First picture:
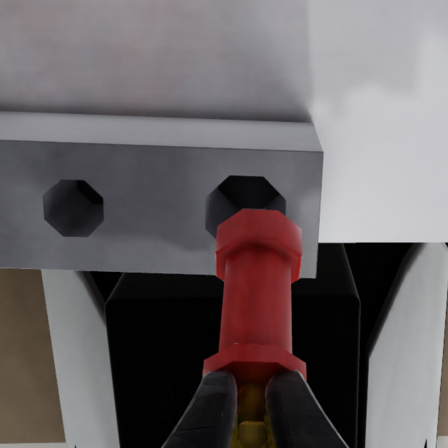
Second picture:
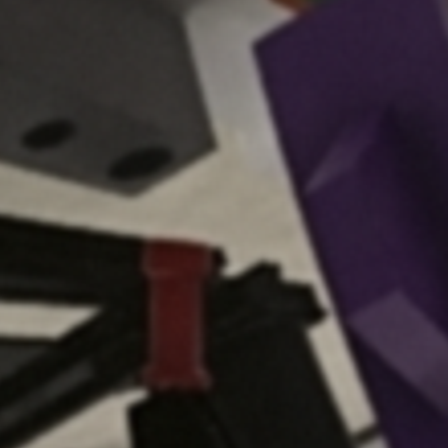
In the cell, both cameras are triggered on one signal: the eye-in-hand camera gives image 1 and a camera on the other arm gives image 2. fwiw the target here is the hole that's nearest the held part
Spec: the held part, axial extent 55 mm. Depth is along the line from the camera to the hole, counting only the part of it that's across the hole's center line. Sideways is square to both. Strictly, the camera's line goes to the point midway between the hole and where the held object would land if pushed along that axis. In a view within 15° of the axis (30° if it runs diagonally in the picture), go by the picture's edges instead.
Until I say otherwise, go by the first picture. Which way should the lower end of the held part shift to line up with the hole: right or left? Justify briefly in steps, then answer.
Leading end at [259, 236], hole at [245, 214]
Gap along the axis ≈ 24.1 mm
Pushed straight in, it lands at [261, 205]
Its miss has a component of 14.6 px right
Scale that way ≈ 3.73 px/mm
Offset = 14.6 / 3.73 = 3.9 mm
Answer: Left
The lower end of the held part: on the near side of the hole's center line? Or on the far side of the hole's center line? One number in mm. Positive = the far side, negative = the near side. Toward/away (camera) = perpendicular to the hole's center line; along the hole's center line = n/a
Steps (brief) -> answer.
The first picture: leading end at [259, 236], hole at [245, 214]
The second picture: leading end at [178, 240], hole at [141, 164]
Let g be the gap along the axis, d the offset away from the first picture's camera, and s the offset to the right in the first picture
s ≈ 3.9 mm
In the first picture it looks 4.6 mm out along the axis: 0.31 g + 0.95 d - 0.04 s = 4.6
In the second picture it looks 23.3 mm out along the axis: 0.94 g + 0.15 d + 0.32 s = 23.3
Solving: g = 23.9 mm, d = -2.8 mm
Answer: -2.8
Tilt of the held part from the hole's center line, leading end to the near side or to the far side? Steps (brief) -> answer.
If it were straight, the held part would be seen about 20° from end-on
It's seen about 46° from end-on
Its back end leans 46 - 20 = 26° to the far side, so its leading end points to the near side
Answer: Near side
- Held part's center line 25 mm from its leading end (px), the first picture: [256, 324]
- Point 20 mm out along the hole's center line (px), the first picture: [242, 240]
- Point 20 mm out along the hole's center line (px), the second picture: [160, 229]
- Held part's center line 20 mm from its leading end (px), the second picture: [176, 312]
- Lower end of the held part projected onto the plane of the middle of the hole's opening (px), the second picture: [155, 162]
